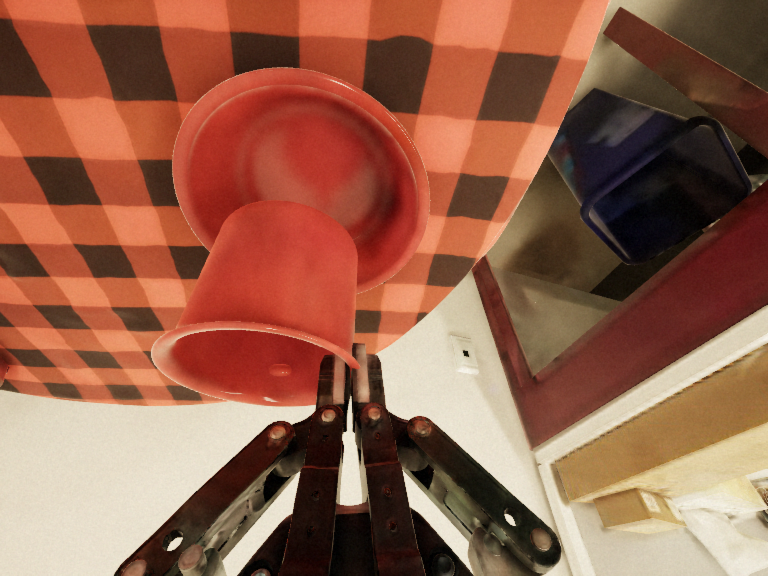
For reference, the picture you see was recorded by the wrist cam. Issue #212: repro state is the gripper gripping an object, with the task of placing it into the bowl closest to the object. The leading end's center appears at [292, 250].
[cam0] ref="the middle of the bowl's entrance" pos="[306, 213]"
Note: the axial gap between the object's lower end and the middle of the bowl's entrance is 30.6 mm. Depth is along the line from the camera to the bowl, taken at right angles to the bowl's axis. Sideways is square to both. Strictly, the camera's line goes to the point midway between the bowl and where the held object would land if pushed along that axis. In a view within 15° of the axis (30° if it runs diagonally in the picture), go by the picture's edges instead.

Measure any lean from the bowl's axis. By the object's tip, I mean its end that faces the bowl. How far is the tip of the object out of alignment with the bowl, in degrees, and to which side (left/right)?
2 degrees, left
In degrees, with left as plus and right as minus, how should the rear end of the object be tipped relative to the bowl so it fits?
+2°
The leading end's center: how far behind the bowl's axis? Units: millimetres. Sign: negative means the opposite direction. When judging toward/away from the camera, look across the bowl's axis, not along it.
8.7
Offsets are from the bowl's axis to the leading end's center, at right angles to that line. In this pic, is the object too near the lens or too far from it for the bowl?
Too far
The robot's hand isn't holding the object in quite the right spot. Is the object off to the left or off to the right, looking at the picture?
It's off to the left.
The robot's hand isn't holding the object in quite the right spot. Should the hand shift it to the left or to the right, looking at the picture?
It should shift it to the right.
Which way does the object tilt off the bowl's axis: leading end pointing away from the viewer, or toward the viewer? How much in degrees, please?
toward, 9 deg
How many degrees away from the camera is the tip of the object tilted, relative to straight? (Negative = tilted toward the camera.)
-9°
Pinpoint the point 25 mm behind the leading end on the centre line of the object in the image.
[284, 282]
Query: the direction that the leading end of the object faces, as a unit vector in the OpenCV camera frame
[0.00, -0.80, 0.60]
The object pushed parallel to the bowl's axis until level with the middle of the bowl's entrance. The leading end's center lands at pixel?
[300, 223]
